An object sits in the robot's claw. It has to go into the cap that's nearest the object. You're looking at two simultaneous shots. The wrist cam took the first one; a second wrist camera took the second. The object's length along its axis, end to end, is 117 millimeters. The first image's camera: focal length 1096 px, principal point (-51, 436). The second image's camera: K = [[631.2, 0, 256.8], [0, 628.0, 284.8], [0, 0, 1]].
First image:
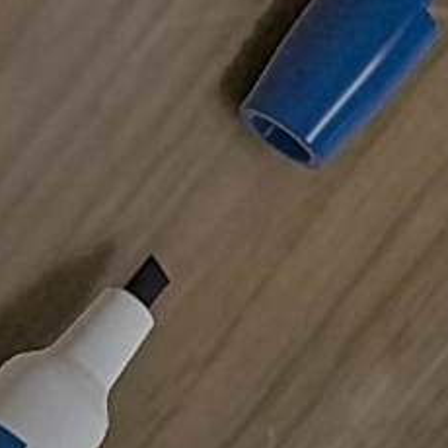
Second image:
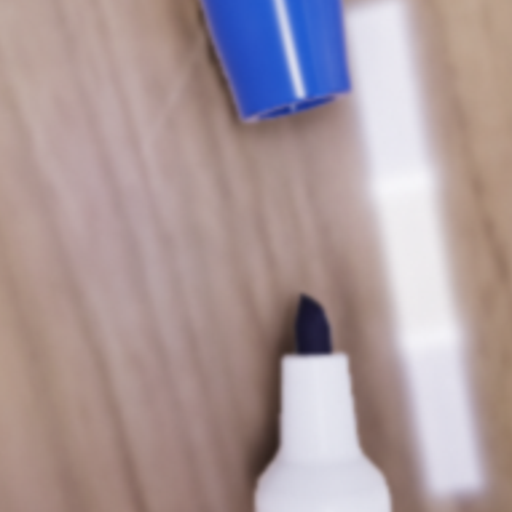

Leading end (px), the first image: (160, 258)
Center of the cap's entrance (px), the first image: (280, 139)
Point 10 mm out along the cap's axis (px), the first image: (236, 194)
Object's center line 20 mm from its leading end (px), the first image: (78, 360)
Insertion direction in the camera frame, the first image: [0.61, -0.78, -0.14]
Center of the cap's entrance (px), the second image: (296, 107)
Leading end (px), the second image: (306, 292)
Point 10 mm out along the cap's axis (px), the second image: (313, 181)
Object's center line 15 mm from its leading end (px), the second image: (312, 400)
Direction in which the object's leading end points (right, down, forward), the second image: [-0.05, -1.00, 0.05]
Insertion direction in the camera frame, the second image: [-0.24, -0.96, -0.16]
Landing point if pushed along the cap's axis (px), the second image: (264, 115)
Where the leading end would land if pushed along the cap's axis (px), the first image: (267, 122)

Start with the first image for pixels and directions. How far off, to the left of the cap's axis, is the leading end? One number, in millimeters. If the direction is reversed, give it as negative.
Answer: +3.0

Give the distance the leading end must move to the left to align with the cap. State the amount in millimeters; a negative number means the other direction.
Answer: -3.0

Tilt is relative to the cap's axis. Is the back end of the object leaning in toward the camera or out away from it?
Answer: toward

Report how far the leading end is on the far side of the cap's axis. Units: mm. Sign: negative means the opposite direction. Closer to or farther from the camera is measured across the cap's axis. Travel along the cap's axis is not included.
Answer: -3.3
